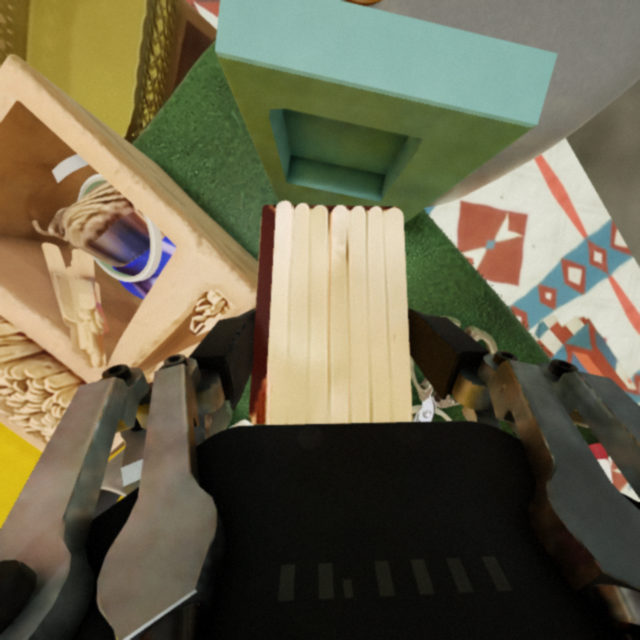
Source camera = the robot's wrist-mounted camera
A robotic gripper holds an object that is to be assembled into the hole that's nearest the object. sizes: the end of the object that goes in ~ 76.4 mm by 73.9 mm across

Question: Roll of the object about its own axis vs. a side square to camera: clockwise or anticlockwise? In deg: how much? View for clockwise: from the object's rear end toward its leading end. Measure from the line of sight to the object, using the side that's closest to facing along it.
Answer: clockwise, 5 deg

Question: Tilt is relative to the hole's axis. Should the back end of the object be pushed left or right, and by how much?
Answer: Left, 10°

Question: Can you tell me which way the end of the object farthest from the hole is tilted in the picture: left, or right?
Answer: Right

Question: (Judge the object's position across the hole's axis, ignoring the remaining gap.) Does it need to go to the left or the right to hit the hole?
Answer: left

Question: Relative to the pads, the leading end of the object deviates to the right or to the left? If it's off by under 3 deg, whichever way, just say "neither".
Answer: neither

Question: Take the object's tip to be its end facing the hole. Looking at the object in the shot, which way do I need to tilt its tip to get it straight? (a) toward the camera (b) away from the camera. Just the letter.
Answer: a

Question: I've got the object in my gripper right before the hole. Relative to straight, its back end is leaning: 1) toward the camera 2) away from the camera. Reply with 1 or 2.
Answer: 1

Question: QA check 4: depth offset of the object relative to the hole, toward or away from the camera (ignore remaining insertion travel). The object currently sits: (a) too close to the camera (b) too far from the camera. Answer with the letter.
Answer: b

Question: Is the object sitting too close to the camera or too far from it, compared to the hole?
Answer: Too far

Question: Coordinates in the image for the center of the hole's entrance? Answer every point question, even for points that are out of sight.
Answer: (338, 166)

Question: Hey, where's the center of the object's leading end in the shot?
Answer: (327, 238)

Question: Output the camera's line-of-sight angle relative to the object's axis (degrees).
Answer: 61 deg

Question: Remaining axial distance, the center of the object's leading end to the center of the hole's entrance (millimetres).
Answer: 44 mm

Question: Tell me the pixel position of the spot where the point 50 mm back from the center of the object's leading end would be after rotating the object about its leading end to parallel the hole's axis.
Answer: (314, 310)

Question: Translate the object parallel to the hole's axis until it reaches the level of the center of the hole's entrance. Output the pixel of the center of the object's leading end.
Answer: (339, 169)

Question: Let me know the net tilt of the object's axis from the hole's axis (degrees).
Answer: 20 deg
